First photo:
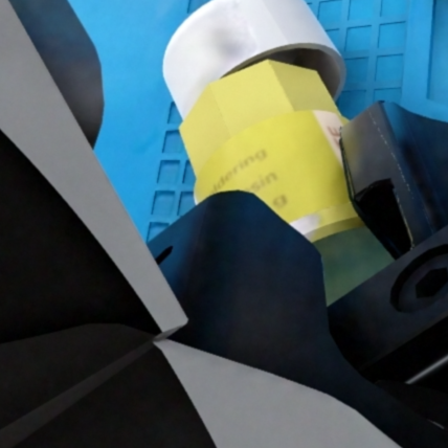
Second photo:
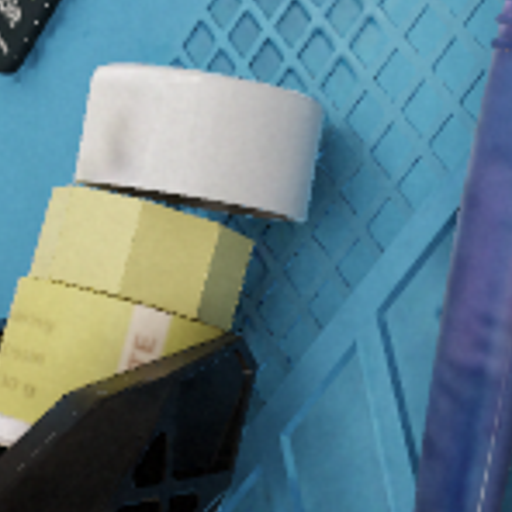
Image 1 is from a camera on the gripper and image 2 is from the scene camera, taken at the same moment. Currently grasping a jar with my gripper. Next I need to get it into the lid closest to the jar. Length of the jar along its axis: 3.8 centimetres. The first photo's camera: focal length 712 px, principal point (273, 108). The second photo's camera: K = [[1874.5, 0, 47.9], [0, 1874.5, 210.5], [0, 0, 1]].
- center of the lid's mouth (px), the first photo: (270, 104)
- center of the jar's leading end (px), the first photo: (254, 117)
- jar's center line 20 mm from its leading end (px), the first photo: (290, 196)
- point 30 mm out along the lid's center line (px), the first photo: (338, 227)
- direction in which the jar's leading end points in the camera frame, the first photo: [-0.34, -0.71, 0.62]
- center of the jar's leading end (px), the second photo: (152, 214)
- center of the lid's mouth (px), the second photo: (189, 201)
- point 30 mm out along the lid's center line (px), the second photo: (155, 402)
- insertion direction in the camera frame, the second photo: [0.17, -0.98, 0.03]
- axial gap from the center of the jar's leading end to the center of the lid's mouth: 2.8 mm
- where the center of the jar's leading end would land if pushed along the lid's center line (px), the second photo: (156, 195)
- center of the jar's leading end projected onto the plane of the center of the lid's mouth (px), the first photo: (248, 106)
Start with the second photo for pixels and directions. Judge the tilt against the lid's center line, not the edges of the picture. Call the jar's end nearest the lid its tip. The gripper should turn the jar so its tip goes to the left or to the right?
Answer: So the tip goes to the left.
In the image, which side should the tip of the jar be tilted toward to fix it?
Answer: Left
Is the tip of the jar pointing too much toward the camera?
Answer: No
